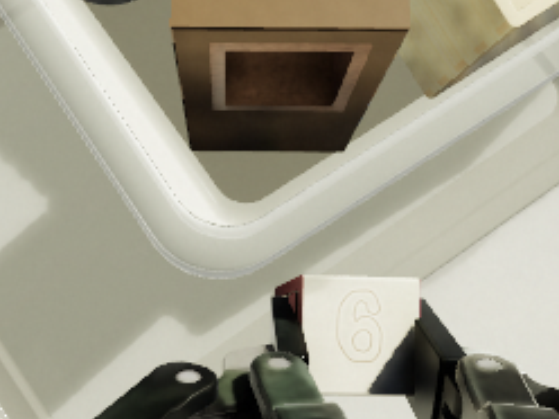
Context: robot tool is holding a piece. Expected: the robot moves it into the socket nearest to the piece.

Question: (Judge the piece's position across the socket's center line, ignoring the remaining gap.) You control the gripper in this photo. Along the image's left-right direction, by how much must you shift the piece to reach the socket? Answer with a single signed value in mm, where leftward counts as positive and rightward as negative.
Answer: +16.0 mm
